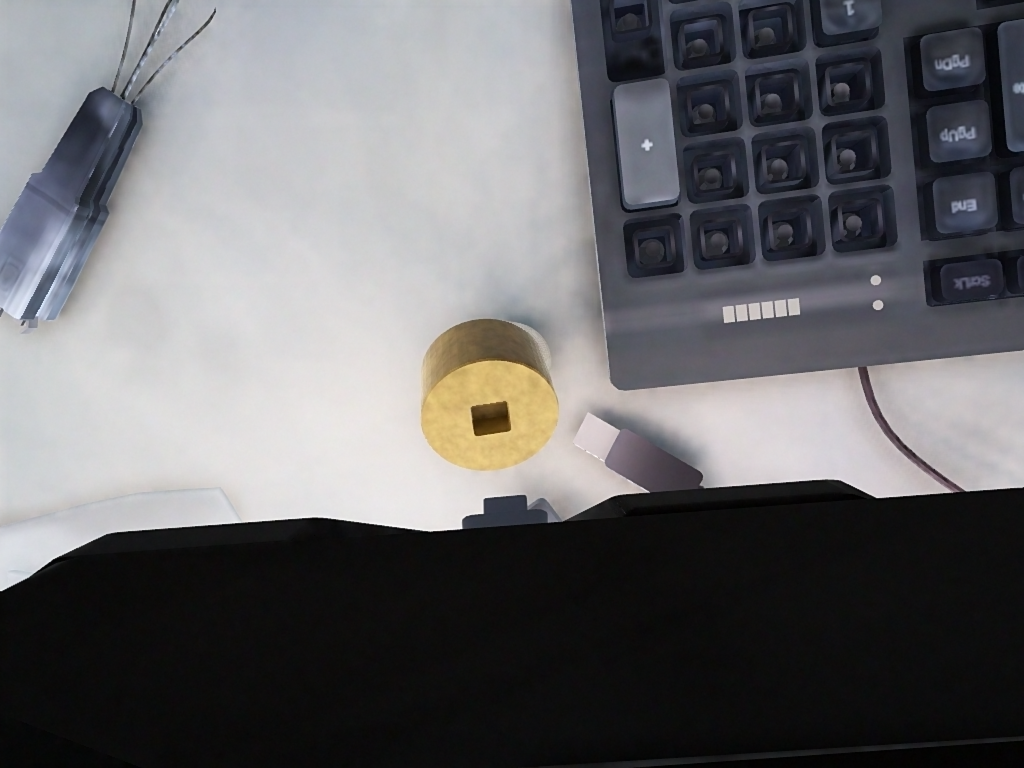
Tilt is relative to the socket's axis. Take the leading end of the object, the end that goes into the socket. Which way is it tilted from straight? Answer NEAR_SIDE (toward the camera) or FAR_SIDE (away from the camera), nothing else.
NEAR_SIDE
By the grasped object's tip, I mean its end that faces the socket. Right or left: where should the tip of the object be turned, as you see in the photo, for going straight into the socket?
left
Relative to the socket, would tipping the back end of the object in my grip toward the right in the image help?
Yes
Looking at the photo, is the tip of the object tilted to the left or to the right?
To the right.
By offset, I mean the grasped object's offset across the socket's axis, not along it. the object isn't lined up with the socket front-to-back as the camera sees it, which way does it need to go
back, away from the camera
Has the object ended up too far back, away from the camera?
No
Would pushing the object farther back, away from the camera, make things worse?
No
